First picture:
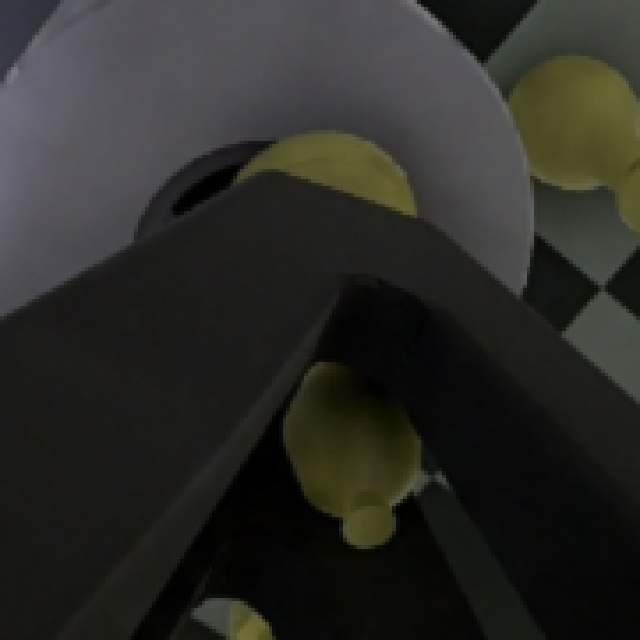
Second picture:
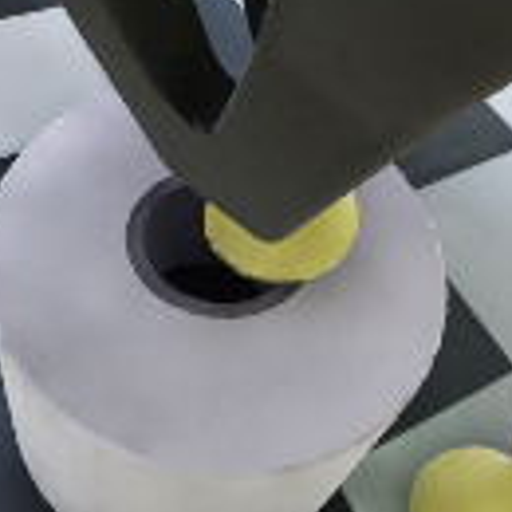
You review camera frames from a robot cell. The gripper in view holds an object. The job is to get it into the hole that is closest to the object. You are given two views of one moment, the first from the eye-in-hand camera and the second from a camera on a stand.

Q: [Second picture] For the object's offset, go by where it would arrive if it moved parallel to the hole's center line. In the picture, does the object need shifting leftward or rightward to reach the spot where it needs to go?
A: It needs shifting leftward.

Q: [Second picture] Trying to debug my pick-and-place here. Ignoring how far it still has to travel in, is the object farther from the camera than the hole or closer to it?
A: Farther

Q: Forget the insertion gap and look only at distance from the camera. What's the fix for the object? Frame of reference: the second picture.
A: Move it toward the camera.

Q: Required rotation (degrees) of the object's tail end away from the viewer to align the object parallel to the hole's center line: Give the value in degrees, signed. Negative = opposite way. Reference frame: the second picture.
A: 5

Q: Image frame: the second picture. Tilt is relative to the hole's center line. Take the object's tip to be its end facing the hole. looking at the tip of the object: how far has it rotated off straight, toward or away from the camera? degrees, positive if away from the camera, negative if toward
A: +5°

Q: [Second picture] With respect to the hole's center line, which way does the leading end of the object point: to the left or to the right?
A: Right
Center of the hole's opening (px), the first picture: [253, 251]
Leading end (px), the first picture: [316, 215]
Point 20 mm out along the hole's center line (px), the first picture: [269, 394]
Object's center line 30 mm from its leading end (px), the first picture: [345, 503]
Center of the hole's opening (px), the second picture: [221, 237]
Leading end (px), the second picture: [279, 222]
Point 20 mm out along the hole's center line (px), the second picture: [250, 114]
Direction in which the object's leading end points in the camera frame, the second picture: [-0.03, 0.59, 0.81]
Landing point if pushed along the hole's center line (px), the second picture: [277, 229]
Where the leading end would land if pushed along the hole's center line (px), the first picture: [314, 208]

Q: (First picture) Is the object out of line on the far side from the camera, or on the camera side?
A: On the camera side, 2.8 mm.

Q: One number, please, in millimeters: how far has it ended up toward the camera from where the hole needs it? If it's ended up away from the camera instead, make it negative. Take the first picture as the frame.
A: +2.8 mm

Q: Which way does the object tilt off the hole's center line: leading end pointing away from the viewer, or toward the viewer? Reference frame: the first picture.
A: Toward

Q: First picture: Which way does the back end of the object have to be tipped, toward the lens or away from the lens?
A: Toward the lens
